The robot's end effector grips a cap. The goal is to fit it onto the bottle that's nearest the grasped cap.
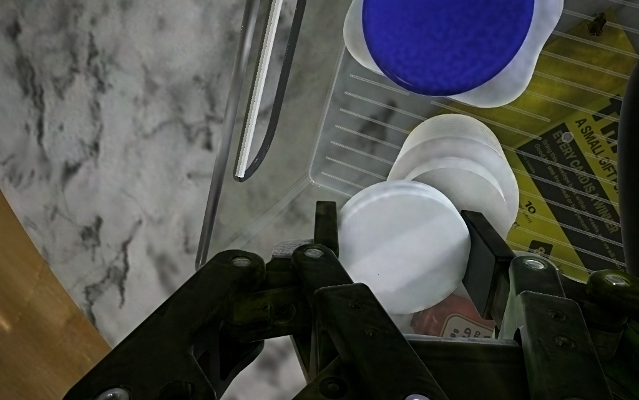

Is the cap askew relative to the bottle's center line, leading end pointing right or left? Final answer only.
Left

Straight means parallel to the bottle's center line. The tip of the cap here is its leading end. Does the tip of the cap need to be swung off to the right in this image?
Yes.

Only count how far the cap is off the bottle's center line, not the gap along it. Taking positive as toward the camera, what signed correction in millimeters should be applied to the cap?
+6.7 mm

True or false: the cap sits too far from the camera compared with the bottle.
True

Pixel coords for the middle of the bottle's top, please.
(448,222)

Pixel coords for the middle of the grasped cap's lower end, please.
(396,241)

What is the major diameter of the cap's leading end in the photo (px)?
134 px

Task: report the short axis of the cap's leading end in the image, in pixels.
116 px

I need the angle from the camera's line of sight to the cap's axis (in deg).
29°

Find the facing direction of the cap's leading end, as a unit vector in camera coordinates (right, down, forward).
[0.00, -0.39, 0.92]

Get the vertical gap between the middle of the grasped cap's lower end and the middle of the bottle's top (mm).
8.4 mm

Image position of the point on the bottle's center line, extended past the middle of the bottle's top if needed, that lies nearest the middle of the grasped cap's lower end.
(447,231)

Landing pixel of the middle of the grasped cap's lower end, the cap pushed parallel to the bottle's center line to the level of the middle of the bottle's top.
(398,232)
